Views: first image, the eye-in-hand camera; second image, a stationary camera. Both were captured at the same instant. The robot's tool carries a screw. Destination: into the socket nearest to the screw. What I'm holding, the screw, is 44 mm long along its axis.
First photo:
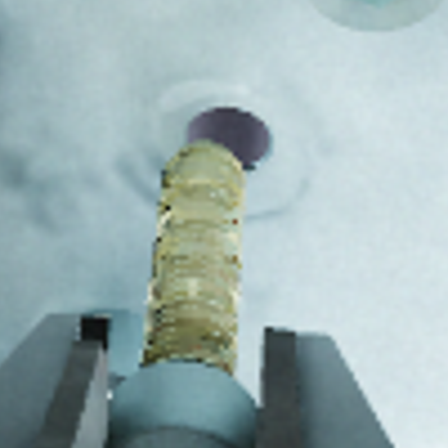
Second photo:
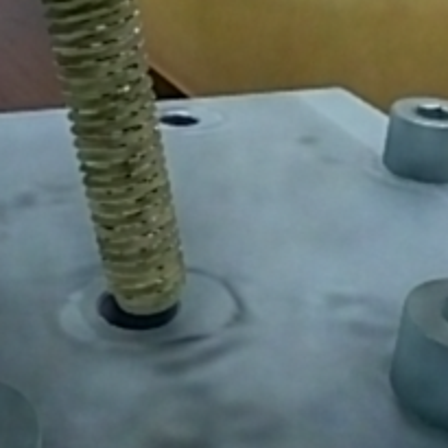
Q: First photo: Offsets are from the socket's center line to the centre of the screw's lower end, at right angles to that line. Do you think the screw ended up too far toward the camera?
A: No

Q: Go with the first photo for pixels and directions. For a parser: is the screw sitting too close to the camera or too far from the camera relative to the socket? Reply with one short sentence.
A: It is too far from the camera.

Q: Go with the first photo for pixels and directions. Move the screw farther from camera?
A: No

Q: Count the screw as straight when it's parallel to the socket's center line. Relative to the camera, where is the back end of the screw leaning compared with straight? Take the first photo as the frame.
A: Toward the camera

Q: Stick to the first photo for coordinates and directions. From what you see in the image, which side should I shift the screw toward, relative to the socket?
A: The right

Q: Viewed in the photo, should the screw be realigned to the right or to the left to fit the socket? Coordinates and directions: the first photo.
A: Right
